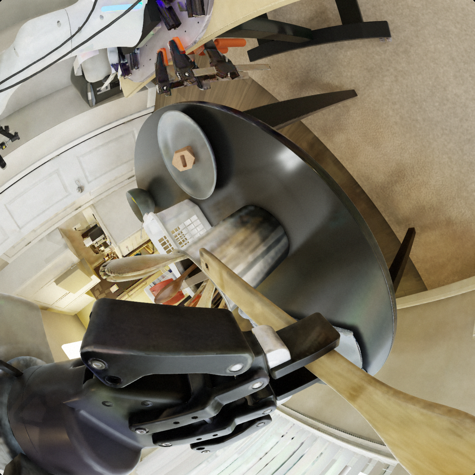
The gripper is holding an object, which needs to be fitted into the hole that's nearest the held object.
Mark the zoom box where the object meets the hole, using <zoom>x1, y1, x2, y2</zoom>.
<zoom>80, 60, 360, 340</zoom>
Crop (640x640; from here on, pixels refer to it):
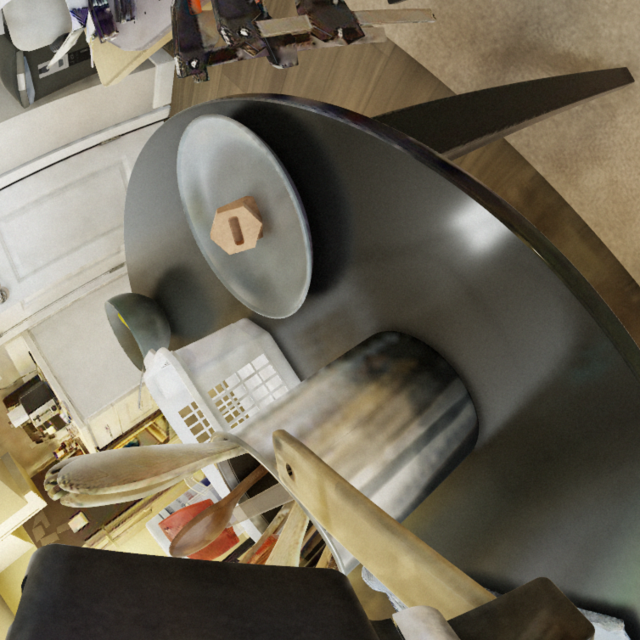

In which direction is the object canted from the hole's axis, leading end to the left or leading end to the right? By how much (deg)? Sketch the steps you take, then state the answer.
Leading end at [280, 453]
50 mm back along its center line: [332, 505]
If it were straight, that would be at [301, 546]
The difference has a component of 38.3 px to the right
At about 2.77 px/mm, that's 38.3 / 2.77 = 13.8 mm
Its tail end leans asin(13.8 / 50) = 16° that way, so its leading end points to the left
Final answer: Left, 16°

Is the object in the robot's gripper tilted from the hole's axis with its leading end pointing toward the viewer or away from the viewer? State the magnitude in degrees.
Away, 17°

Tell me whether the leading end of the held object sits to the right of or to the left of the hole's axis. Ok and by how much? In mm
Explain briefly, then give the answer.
Leading end at [280, 453], hole at [236, 230]
Gap along the axis ≈ 282.4 mm
Pushed straight in, it lands at [236, 230]
Its miss has a component of 0.1 px to the left
Scale that way ≈ 1.14 px/mm
Offset = 0.1 / 1.14 = 0.1 mm
Final answer: Left, 0.1 mm

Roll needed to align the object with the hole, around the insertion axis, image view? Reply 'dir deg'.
ccw 11

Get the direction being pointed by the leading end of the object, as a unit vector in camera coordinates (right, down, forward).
[-0.49, -0.29, 0.82]
